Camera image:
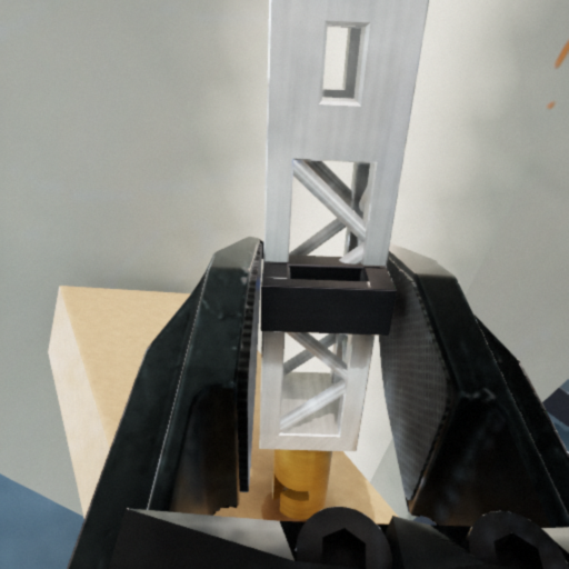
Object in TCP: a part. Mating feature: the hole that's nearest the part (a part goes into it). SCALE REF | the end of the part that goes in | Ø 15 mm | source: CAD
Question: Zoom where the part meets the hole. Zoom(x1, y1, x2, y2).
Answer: zoom(230, 269, 530, 569)
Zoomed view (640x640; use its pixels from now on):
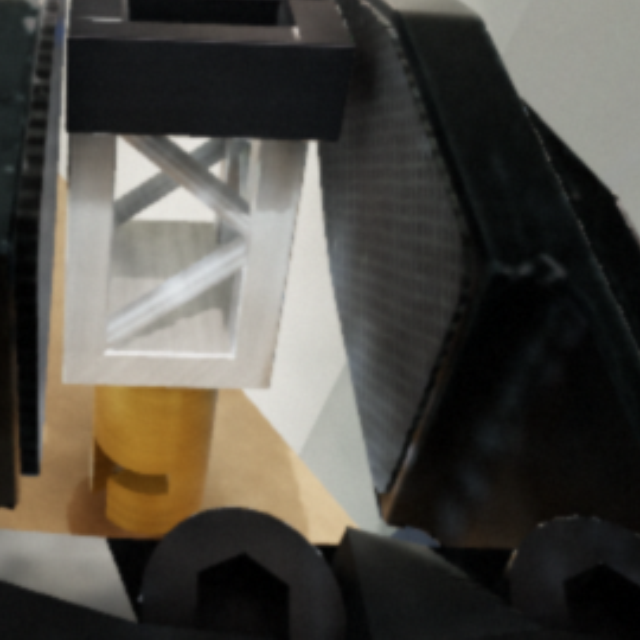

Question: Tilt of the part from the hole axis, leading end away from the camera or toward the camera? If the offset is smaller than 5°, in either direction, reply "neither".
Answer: away

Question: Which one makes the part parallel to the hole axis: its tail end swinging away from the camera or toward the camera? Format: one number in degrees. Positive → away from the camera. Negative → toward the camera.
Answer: 14

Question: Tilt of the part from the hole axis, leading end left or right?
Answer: right

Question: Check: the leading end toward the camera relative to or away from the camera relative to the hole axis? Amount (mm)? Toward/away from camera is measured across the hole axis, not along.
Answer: 2.1 mm away

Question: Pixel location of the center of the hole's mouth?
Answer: x=135, y=527

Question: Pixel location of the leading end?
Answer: x=147, y=485

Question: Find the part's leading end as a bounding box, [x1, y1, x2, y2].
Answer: [89, 437, 204, 538]

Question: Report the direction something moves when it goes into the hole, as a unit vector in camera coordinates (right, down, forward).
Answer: [-0.30, 0.90, 0.32]

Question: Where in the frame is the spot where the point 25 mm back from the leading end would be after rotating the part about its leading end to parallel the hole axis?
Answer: x=211, y=330

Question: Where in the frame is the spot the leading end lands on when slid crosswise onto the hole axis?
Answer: x=147, y=498

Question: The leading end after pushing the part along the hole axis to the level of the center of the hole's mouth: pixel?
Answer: x=135, y=514
